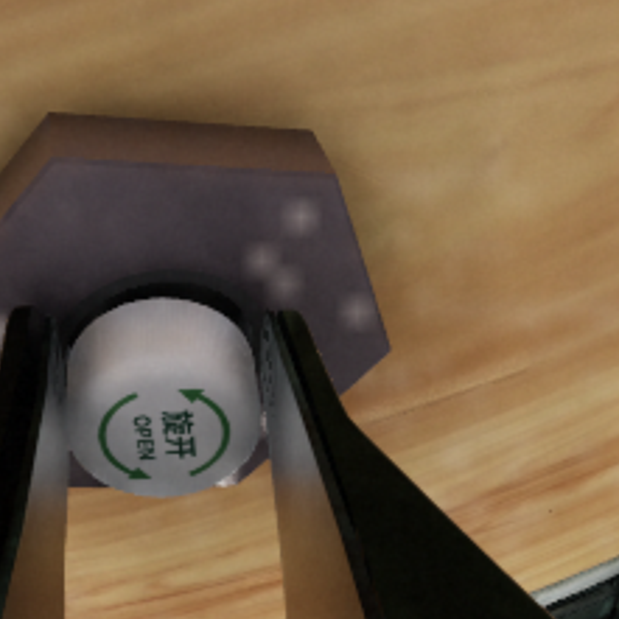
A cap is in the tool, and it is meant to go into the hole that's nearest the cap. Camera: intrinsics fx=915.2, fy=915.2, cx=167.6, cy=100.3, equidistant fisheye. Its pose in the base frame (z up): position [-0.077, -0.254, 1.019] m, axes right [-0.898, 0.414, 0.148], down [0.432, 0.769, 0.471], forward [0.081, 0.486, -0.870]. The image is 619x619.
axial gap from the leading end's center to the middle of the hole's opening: 5 mm
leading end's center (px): [161, 373]
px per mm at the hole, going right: 6.0
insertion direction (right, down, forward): [-0.15, -0.47, 0.87]
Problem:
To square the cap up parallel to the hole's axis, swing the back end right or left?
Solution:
right
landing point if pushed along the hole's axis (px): [156, 353]
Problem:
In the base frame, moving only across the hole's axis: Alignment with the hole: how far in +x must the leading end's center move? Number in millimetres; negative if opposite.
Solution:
0
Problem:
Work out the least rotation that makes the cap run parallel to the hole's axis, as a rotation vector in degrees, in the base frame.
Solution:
[-8, -3, 0]
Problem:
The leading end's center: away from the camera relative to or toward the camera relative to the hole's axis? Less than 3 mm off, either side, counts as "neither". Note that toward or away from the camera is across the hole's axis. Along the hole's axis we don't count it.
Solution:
neither
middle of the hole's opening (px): [160, 354]
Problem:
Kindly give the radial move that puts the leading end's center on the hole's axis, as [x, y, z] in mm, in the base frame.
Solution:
[-0.4, 0.4, 0.0]
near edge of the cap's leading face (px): [146, 298]
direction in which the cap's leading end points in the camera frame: [-0.04, -0.38, 0.93]
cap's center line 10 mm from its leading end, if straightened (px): [170, 418]
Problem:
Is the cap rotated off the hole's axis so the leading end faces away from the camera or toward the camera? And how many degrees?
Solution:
7° away
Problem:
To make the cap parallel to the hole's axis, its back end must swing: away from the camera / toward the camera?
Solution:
away
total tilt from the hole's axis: 9°
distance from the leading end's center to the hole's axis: 1 mm
